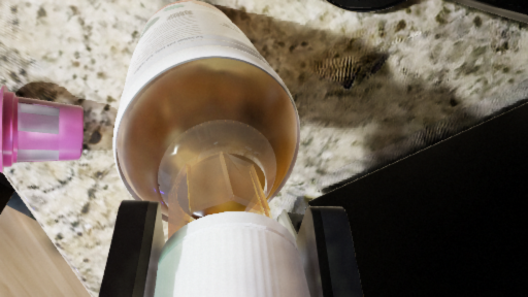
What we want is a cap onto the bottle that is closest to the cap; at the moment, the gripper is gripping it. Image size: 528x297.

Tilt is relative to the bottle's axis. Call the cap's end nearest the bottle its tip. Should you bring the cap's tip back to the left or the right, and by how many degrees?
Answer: The left, 5°
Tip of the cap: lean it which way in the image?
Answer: Left
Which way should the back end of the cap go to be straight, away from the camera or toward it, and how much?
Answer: Toward the camera, 8 degrees.
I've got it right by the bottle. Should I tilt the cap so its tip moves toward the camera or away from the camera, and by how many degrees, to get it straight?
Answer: Tip away from the camera, 8°
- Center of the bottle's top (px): (225, 242)
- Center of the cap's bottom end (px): (229, 264)
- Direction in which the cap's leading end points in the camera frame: [-0.14, -0.56, 0.82]
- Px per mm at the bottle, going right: 4.4
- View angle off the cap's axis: 50 degrees
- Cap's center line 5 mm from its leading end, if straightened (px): (233, 280)
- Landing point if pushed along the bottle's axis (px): (225, 242)
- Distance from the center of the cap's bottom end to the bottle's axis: 0.1 mm
